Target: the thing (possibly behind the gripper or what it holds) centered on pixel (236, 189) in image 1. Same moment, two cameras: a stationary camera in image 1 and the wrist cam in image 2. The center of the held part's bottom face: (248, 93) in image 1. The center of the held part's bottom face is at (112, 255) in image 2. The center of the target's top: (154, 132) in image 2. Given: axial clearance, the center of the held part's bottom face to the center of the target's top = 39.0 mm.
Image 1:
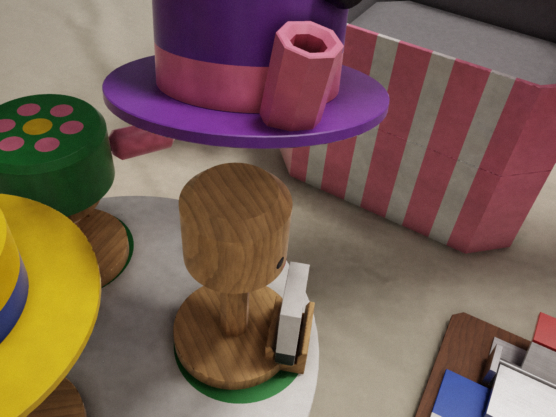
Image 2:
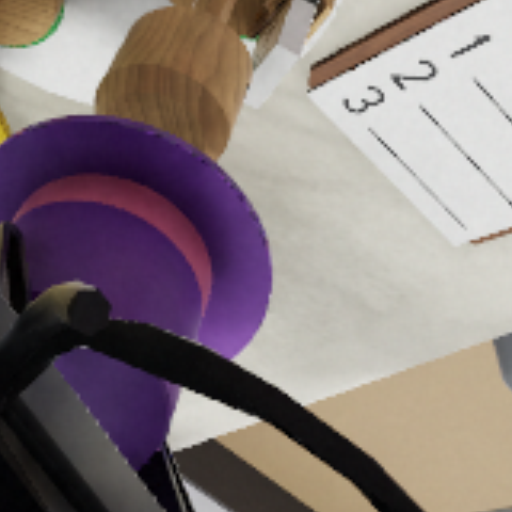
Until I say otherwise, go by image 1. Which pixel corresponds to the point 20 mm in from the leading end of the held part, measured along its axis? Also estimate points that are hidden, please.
(250, 17)
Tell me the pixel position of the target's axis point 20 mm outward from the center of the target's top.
(236, 140)
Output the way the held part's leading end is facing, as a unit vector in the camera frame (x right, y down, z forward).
[-0.06, 0.87, 0.49]
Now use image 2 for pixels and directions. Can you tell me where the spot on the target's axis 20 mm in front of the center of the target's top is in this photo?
(129, 185)
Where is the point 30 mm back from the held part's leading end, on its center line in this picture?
(73, 339)
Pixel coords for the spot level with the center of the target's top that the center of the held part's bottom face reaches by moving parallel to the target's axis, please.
(161, 145)
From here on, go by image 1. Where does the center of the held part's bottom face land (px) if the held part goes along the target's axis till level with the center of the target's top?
(245, 197)
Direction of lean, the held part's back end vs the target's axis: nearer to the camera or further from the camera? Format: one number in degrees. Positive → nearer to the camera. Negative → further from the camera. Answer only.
-14
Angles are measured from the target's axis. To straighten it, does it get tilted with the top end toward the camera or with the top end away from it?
Top toward
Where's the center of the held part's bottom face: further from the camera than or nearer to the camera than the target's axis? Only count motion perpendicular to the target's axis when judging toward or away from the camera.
Nearer
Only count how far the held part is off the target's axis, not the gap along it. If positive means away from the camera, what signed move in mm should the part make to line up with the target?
+3.7 mm
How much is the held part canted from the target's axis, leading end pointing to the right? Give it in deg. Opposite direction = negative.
0
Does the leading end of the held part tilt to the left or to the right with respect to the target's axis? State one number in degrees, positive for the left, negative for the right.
0
